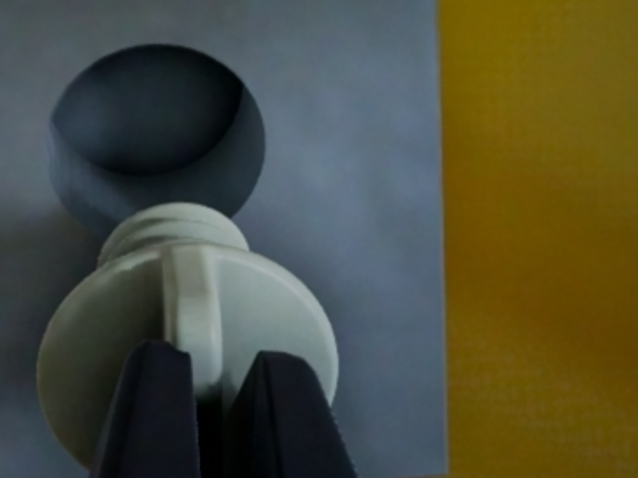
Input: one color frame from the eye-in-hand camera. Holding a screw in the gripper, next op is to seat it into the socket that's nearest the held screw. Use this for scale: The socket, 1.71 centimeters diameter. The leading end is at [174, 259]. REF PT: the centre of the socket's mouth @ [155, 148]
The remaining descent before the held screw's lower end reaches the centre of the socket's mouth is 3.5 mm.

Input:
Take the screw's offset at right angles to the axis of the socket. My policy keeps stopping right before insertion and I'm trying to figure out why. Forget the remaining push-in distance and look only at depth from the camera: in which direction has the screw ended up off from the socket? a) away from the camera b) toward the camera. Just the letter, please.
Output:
a
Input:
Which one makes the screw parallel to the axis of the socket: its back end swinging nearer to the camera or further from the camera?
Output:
Nearer
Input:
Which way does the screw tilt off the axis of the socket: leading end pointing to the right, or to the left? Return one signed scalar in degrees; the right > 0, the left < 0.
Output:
1
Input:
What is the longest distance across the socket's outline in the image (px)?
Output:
222 px
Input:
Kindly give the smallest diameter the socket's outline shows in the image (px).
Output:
203 px
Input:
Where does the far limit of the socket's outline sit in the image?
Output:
[172, 246]
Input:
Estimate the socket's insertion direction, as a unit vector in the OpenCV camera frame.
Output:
[-0.05, -0.32, 0.95]
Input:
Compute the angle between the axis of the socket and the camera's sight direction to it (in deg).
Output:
23 deg
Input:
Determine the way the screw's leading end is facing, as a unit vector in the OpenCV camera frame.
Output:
[-0.05, -0.39, 0.92]
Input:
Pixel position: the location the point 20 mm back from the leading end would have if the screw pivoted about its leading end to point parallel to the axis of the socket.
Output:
[199, 403]
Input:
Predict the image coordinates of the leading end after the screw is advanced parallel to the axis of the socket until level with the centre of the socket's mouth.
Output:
[171, 239]
